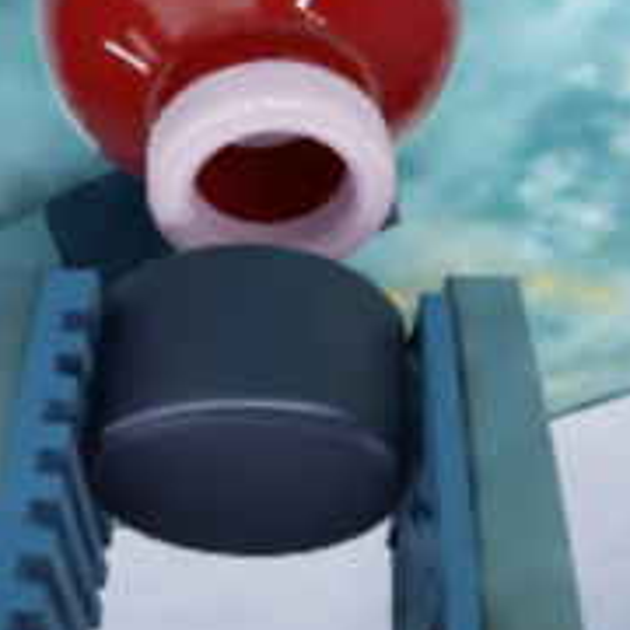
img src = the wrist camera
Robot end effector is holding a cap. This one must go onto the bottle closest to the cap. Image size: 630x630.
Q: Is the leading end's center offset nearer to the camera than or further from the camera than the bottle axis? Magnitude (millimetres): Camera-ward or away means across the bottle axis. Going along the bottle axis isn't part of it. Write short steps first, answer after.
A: Leading end at [251, 345], bottle at [272, 201]
Gap along the axis ≈ 11.2 mm
Pushed straight on, it lands at [243, 246]
Its miss has a component of 42.0 px further from the camera
Scale that way ≈ 7.89 px/mm
Offset = 42.0 / 7.89 = 5.3 mm
=> 5.3 mm further
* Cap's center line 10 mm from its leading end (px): [245, 449]
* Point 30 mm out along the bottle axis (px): [303, 514]
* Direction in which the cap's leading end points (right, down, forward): [0.09, -0.76, 0.65]
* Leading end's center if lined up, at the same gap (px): [283, 301]
